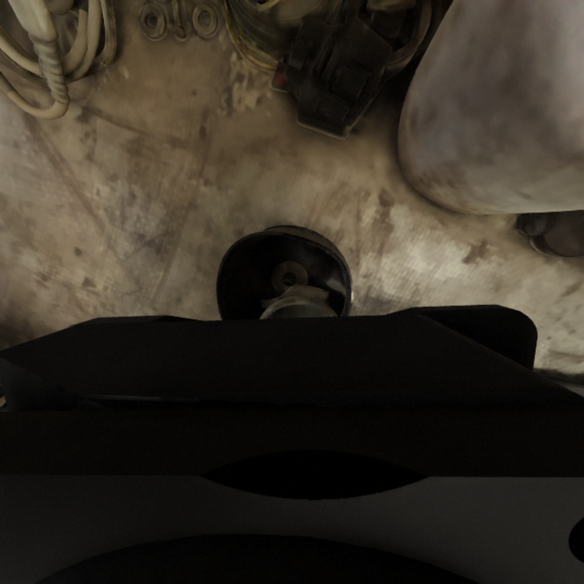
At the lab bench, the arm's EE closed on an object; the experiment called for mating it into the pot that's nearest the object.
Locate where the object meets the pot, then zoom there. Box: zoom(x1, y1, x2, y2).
zoom(170, 180, 450, 460)
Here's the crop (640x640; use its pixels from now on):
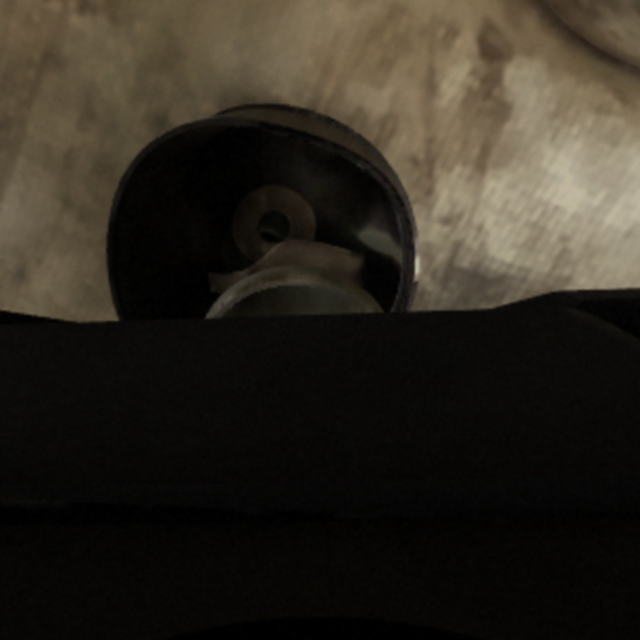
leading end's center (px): [295, 354]
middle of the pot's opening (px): [252, 282]
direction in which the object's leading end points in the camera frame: [0.06, -0.39, 0.92]
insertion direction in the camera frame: [0.04, -0.24, 0.97]
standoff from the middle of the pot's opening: 4.6 mm

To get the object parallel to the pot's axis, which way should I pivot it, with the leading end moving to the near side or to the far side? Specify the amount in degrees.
far side, 10°

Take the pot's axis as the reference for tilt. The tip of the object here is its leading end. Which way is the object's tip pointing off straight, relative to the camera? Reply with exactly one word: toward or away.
toward

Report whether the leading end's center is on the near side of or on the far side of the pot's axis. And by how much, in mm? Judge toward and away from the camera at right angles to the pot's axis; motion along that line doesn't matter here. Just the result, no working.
far side, 13.9 mm

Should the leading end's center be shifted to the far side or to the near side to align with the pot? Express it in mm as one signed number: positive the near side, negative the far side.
13.9

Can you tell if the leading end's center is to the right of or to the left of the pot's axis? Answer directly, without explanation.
right

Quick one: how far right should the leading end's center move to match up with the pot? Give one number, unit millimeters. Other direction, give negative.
-11.7
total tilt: 10°
